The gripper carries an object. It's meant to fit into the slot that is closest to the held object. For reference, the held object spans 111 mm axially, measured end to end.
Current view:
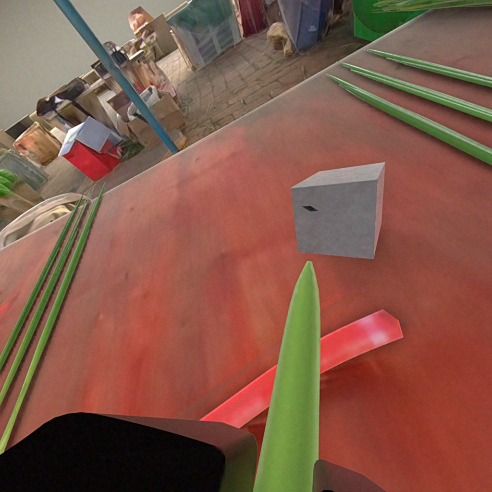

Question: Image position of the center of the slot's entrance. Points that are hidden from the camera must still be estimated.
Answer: [310, 208]
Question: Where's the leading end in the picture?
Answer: [309, 260]
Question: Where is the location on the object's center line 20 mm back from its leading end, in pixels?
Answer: [304, 310]
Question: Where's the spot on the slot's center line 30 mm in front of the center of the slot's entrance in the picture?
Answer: [275, 240]
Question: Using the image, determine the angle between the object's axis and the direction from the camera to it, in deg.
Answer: 32
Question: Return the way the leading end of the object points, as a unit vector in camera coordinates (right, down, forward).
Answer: [0.32, -0.47, 0.83]
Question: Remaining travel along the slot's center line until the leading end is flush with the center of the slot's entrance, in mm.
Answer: 25.9 mm
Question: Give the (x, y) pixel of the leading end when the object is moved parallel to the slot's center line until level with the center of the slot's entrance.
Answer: [331, 228]
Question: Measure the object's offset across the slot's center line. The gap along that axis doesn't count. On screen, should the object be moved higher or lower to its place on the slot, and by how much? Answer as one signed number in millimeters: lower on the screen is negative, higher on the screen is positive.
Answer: +6.1 mm
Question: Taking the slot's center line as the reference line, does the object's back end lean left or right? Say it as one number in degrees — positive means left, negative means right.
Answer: -15
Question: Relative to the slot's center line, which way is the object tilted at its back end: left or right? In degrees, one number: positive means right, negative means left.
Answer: 15
